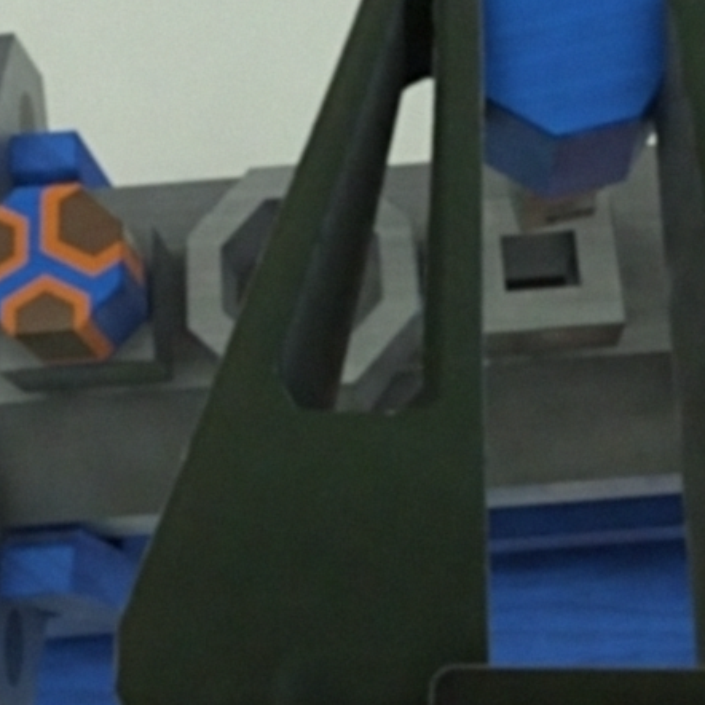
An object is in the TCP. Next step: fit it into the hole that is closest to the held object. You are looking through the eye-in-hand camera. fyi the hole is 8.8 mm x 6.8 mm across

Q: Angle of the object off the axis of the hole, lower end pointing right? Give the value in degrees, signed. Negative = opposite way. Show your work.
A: Lower end at [550, 197]
30 mm back along its center line: [562, 90]
If it were straight, that would be at [567, 86]
The difference has a component of 4.4 px left
At about 12.04 px/mm, that's 4.4 / 12.04 = 0.4 mm
Its top leans asin(0.4 / 30) = 1° that way, so its lower end points right
Answer: 1

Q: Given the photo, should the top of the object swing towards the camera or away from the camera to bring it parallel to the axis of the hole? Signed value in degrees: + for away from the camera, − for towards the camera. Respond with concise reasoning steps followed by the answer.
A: Lower end at [550, 197]
30 mm back along its center line: [562, 90]
If it were straight, that would be at [567, 86]
The difference has a component of 4.7 px towards the camera
At about 11.08 px/mm, that's 4.7 / 11.08 = 0.4 mm
Its top leans asin(0.4 / 30) = 1° that way, so its lower end points away from the camera
Answer: 1

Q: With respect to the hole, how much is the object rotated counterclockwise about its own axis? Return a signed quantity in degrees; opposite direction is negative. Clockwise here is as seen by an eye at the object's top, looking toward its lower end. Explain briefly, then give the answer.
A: Across its lower end, its midline runs from [511, 207] to [588, 188]
Matched to the hole, that would run from [510, 201] to [589, 194]
So it's rolled about 9° counterclockwise
Answer: 9

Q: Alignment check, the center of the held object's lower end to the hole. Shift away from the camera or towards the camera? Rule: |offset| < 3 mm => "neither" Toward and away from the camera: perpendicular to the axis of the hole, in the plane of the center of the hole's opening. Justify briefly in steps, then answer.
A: Lower end at [550, 197], hole at [540, 260]
Gap along the axis ≈ 20.8 mm
Pushed straight in, it lands at [540, 254]
Its miss has a component of 6.2 px away from the camera
Scale that way ≈ 8.5 px/mm
Offset = 6.2 / 8.5 = 0.7 mm
Answer: neither

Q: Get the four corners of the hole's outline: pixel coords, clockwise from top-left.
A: [498, 235], [575, 229], [582, 286], [504, 292]

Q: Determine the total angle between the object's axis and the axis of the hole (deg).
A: 1 deg
